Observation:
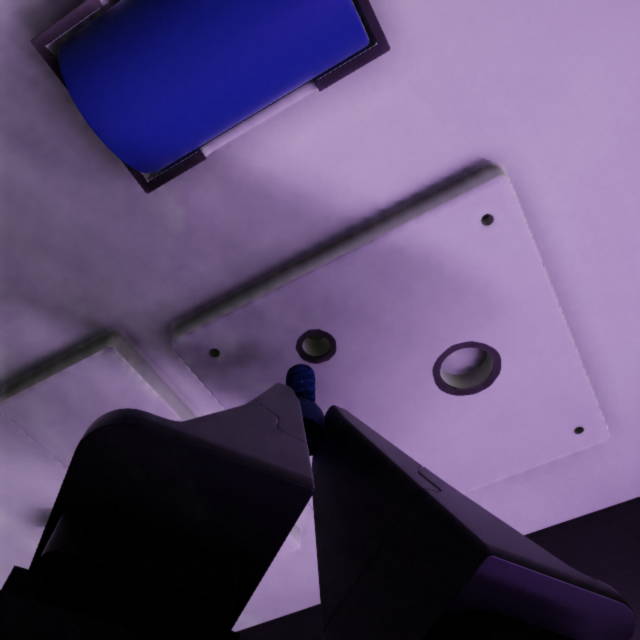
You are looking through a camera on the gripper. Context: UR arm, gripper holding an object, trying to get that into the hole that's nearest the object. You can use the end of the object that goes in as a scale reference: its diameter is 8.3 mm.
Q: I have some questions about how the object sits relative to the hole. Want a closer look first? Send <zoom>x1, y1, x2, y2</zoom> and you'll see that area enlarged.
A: <zoom>210, 310, 350, 450</zoom>
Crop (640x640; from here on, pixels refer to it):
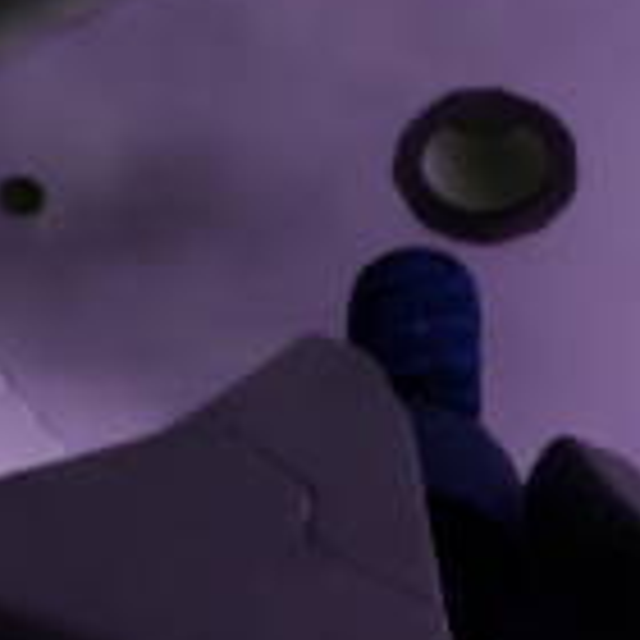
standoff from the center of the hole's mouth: 15.3 mm
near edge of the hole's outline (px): [487, 114]
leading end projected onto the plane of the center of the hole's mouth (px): [417, 161]
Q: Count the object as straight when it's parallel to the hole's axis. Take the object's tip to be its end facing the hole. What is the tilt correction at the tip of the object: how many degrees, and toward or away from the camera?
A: 6° toward the camera
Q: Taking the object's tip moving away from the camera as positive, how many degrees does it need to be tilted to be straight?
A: -6°
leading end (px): [415, 302]
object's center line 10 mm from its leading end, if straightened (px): [413, 407]
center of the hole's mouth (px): [486, 168]
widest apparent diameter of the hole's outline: 130 px
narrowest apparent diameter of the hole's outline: 105 px
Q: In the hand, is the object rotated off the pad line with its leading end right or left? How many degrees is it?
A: 0°
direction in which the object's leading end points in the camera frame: [-0.01, -0.45, 0.89]
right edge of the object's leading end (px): [481, 302]
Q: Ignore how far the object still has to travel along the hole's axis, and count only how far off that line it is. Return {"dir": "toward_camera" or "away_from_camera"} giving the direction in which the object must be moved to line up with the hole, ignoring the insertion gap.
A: {"dir": "away_from_camera"}
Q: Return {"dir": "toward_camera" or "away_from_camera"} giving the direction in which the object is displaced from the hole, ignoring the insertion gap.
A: {"dir": "toward_camera"}
